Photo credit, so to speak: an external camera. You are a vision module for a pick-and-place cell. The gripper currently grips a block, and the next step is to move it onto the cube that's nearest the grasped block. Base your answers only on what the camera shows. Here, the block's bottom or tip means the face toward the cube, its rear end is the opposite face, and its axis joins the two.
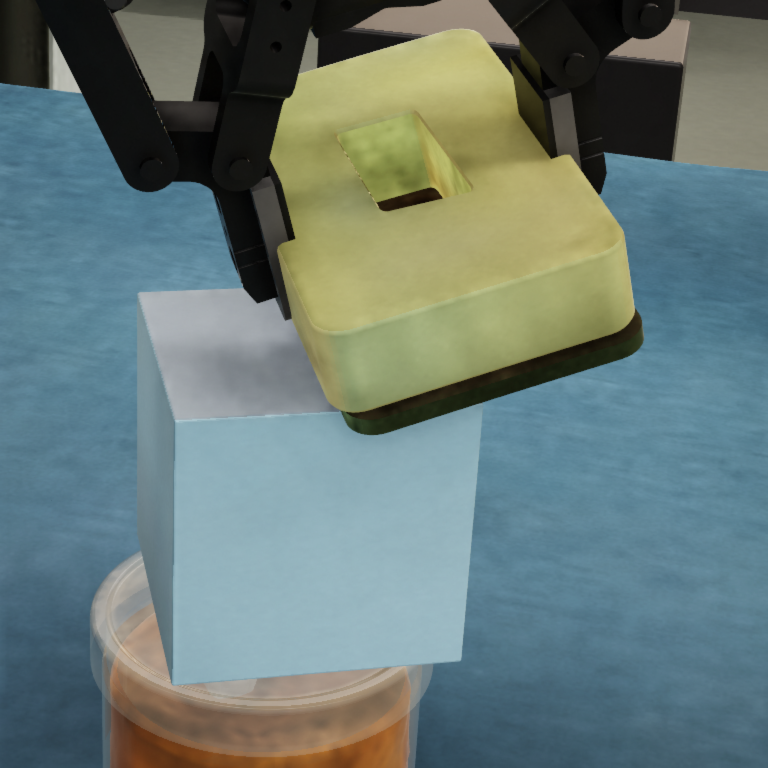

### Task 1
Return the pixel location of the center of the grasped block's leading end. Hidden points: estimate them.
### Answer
[433, 268]
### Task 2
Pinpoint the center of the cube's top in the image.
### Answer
[302, 344]
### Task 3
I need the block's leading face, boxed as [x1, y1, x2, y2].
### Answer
[245, 120, 655, 449]
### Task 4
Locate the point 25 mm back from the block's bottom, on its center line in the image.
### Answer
[415, 180]
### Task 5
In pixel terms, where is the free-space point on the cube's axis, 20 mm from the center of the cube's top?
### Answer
[305, 266]
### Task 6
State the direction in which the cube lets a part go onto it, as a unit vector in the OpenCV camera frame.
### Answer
[-0.06, 0.90, 0.44]
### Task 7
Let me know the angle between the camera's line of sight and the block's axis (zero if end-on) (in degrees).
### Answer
55 degrees
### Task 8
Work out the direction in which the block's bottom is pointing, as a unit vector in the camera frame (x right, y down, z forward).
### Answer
[0.18, 0.77, 0.62]
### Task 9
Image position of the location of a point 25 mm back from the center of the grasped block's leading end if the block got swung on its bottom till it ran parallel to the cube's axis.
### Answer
[440, 168]
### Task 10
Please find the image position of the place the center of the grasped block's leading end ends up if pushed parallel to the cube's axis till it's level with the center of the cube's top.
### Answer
[428, 336]
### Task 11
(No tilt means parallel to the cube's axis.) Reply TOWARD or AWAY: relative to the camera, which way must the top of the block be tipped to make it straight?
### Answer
AWAY
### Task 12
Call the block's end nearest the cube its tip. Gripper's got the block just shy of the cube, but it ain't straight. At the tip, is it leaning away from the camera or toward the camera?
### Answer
Away
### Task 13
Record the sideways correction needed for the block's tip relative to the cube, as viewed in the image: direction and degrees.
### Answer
Left, 13°
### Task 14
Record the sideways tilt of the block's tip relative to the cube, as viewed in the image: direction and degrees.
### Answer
Right, 13°
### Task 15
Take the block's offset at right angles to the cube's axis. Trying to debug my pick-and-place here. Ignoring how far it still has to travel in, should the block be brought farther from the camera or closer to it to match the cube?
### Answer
Closer
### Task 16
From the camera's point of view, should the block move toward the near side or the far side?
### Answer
Toward the near side.
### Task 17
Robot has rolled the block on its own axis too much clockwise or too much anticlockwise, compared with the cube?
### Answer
anticlockwise
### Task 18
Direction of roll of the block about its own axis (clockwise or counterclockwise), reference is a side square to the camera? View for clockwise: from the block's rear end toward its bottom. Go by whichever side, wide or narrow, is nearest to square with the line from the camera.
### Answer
Counterclockwise
